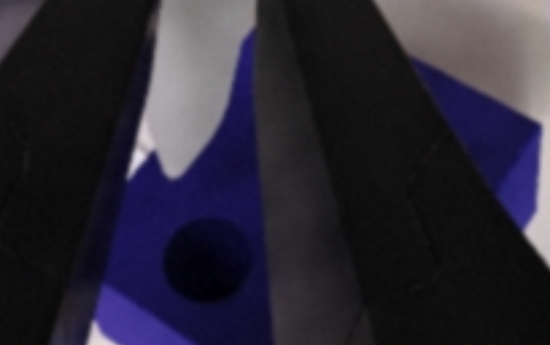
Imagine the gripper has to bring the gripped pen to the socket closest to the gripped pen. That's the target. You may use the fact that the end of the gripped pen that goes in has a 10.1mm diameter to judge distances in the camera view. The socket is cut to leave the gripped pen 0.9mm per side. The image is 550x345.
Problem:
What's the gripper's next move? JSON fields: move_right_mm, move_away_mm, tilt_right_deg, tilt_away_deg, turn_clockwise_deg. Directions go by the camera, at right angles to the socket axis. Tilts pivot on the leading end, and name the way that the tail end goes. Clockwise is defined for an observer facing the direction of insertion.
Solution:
{"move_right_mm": 1.2, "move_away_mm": -8.3, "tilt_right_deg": -12, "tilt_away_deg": 6, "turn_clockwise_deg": 0}
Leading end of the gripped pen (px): x=172, y=179
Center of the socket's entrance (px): x=207, y=259
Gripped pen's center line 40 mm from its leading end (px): x=199, y=12
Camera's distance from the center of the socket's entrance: 19.7 cm
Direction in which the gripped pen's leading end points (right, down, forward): [-0.13, 0.62, 0.78]
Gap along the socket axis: 8 mm
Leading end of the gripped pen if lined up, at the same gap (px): x=198, y=230
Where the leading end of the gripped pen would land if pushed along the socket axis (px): x=181, y=208
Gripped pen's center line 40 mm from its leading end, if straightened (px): x=113, y=4
